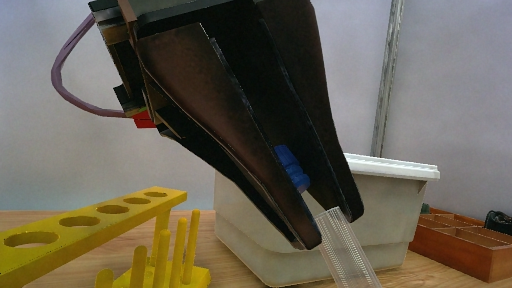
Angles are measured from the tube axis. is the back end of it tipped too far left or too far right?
left
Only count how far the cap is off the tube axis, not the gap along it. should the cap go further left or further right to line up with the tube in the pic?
further right
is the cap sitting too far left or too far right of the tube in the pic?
too far left
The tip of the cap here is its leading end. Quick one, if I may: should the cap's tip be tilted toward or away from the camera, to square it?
Away
